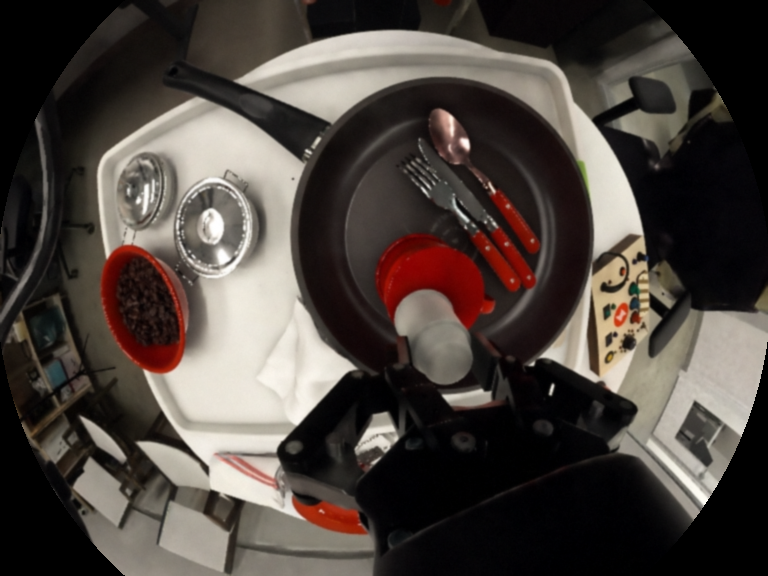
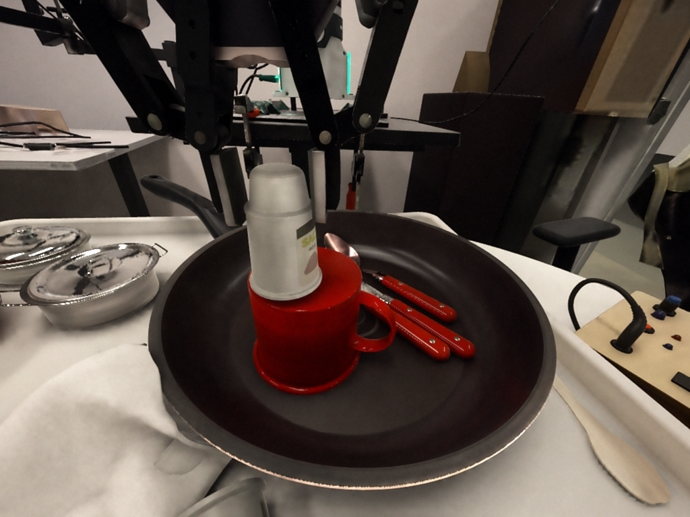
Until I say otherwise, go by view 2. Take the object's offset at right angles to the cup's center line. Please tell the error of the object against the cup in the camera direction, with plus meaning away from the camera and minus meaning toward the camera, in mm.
-12 mm
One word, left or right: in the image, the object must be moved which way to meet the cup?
right
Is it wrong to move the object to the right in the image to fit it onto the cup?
No
